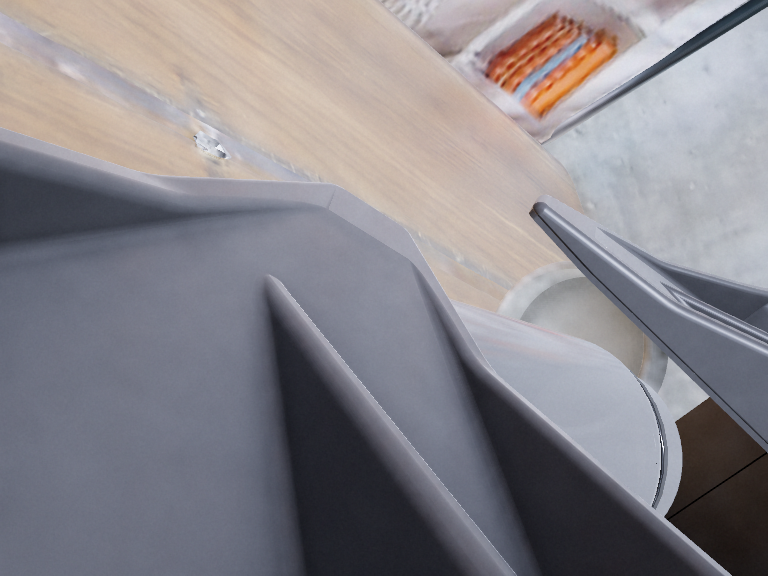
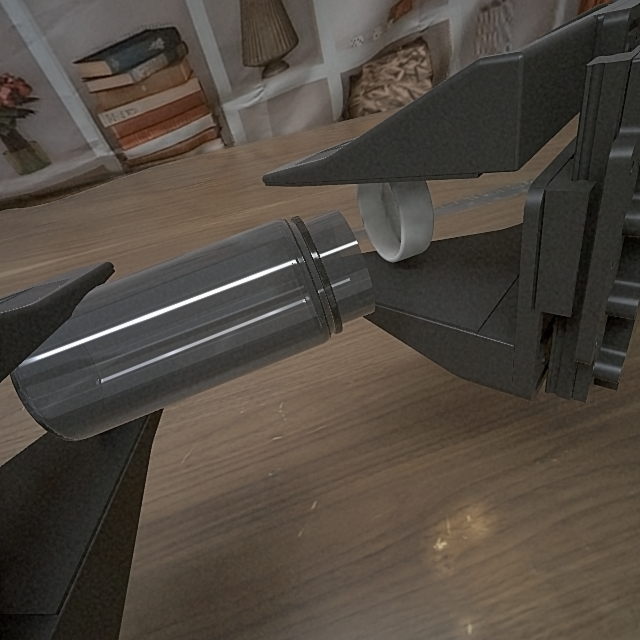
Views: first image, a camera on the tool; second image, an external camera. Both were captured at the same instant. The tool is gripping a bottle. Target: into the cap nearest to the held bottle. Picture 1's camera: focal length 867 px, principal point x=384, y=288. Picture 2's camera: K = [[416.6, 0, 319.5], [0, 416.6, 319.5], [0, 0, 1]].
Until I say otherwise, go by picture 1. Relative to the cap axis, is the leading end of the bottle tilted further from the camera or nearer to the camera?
nearer
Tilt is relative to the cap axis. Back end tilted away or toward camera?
away
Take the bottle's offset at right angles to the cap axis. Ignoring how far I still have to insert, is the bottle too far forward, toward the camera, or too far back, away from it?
It's too far forward.
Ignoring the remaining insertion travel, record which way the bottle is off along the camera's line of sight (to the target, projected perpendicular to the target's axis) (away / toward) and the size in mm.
Toward, 18 mm
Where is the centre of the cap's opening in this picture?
x=563, y=346
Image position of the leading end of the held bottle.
x=594, y=455
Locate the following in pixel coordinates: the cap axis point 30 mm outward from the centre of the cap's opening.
x=494, y=323
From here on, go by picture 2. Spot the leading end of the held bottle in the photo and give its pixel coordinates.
x=352, y=262
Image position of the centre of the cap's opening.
x=377, y=212
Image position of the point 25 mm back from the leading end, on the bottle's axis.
x=268, y=294
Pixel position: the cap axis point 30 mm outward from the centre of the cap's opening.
x=293, y=239
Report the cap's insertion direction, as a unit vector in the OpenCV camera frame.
[0.93, -0.34, 0.16]
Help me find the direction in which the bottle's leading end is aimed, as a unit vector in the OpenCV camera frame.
[0.93, -0.37, 0.07]
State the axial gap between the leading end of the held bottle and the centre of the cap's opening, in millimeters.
20
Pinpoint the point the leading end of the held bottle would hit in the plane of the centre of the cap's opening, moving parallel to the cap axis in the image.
x=416, y=239
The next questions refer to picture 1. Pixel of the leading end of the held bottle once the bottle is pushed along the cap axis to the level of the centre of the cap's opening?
x=633, y=458
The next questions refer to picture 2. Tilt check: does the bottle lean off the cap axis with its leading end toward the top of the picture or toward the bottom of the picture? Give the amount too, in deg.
2° up
